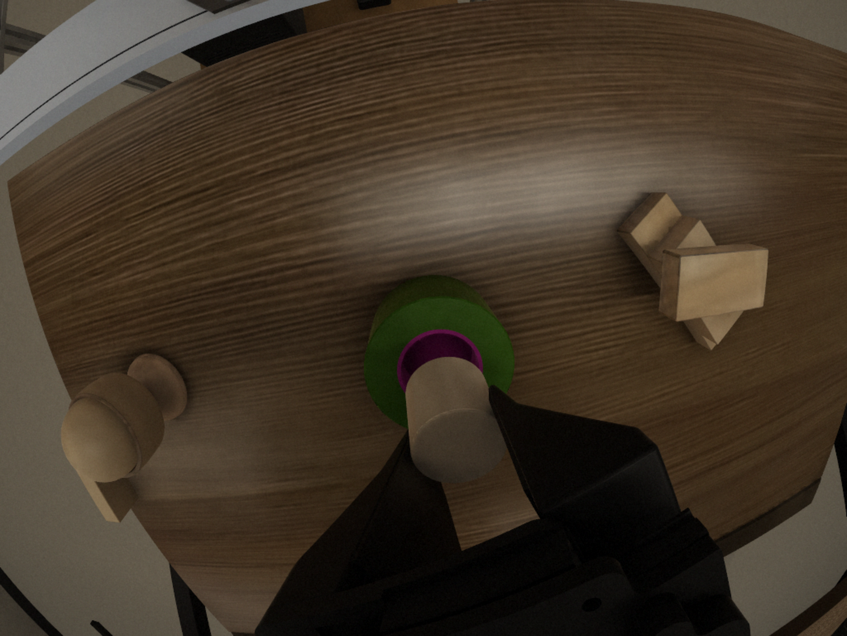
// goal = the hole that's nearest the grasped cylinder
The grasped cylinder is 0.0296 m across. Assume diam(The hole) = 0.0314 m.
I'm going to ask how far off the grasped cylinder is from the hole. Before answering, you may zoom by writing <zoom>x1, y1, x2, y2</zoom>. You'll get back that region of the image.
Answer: <zoom>360, 280, 530, 450</zoom>
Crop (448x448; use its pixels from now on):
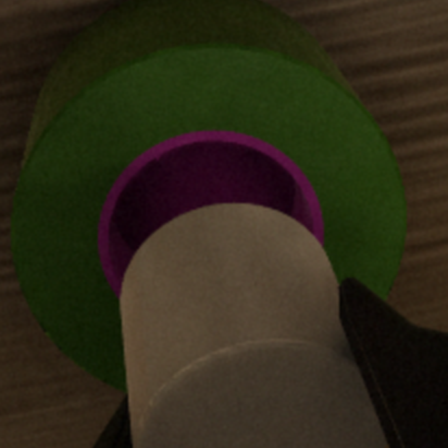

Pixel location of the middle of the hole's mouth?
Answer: (211, 240)

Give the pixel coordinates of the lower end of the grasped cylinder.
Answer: (227, 297)

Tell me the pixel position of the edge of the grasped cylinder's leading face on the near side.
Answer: (209, 203)

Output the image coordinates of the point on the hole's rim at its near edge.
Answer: (192, 142)

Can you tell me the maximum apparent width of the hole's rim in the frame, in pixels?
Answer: 206

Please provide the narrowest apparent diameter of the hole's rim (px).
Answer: 190

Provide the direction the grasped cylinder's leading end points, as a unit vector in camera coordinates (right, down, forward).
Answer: [-0.08, -0.40, 0.91]

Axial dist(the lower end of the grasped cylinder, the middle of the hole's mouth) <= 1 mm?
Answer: no

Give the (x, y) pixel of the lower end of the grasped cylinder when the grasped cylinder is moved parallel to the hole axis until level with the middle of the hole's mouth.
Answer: (216, 243)

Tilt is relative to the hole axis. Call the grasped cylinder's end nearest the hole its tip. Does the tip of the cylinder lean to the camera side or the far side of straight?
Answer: It leans to the camera side, by 7°.

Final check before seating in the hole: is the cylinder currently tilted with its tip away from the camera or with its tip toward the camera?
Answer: It is tilted with its tip 7° toward the camera.
